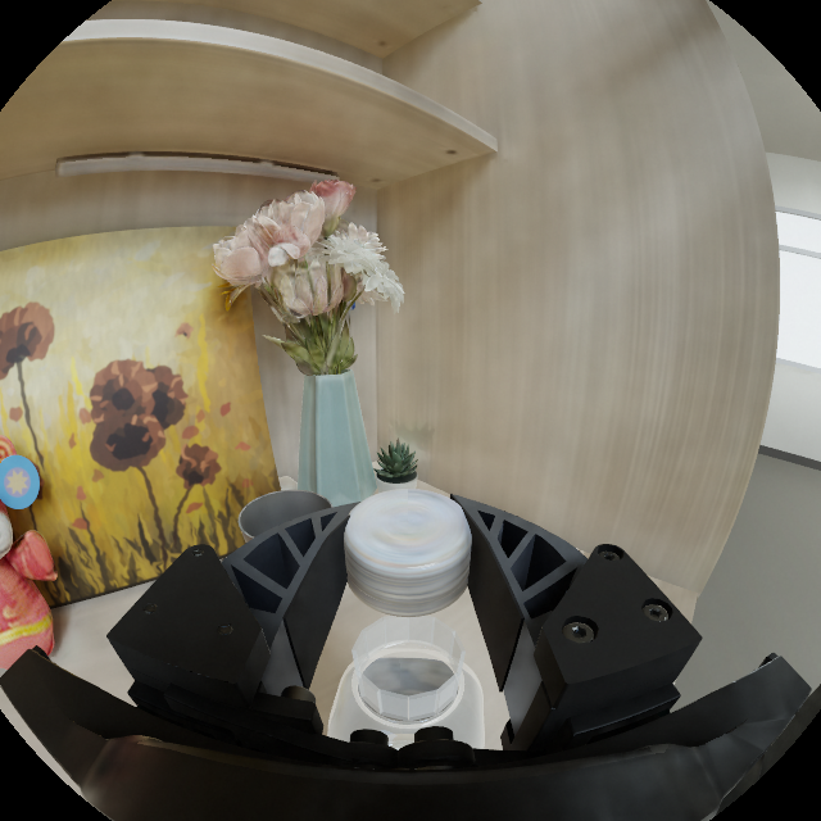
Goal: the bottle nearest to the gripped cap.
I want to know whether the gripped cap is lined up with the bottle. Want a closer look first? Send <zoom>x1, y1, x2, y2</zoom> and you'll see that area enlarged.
<zoom>300, 460, 570, 730</zoom>
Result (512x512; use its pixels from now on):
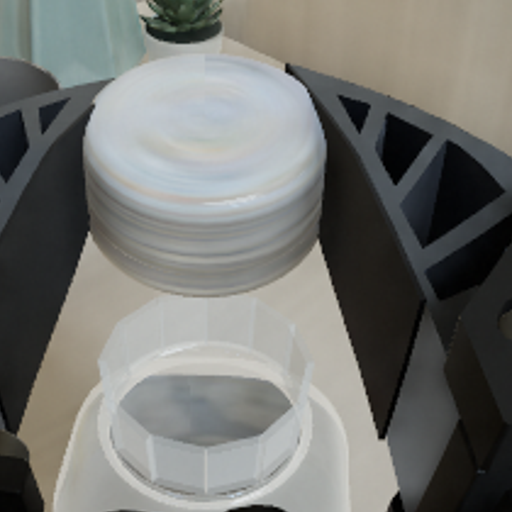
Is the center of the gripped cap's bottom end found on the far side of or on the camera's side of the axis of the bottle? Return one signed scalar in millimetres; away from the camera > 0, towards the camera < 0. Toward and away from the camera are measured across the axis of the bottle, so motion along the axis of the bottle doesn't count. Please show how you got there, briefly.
Leading end at (205, 206), bottle at (205, 365)
Gap along the axis ≈ 17.1 mm
Pushed straight on, it lands at (205, 271)
Its miss has a component of 94.0 px away from the camera
Scale that way ≈ 4.2 px/mm
Offset = 94.0 / 4.2 = 22.4 mm
Answer: 22.4
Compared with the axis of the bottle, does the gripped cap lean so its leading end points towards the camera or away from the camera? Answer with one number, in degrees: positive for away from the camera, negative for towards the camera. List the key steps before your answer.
Leading end at (205, 206)
20 mm back along its center line: (205, 119)
If it were straight, that would be at (205, 113)
The difference has a component of 5.7 px towards the camera
At about 3.54 px/mm, that's 5.7 / 3.54 = 1.6 mm
Its upper end leans asin(1.6 / 20) = 5° that way, so its leading end points away from the camera
Answer: 5
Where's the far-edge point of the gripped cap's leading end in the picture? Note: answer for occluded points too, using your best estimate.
(205, 132)
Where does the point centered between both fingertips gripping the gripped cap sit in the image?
(205, 99)
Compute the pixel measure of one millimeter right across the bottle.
6.2
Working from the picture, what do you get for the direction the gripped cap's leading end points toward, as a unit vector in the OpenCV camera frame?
[0.00, 0.94, 0.35]
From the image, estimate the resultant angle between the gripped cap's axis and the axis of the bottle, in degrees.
5
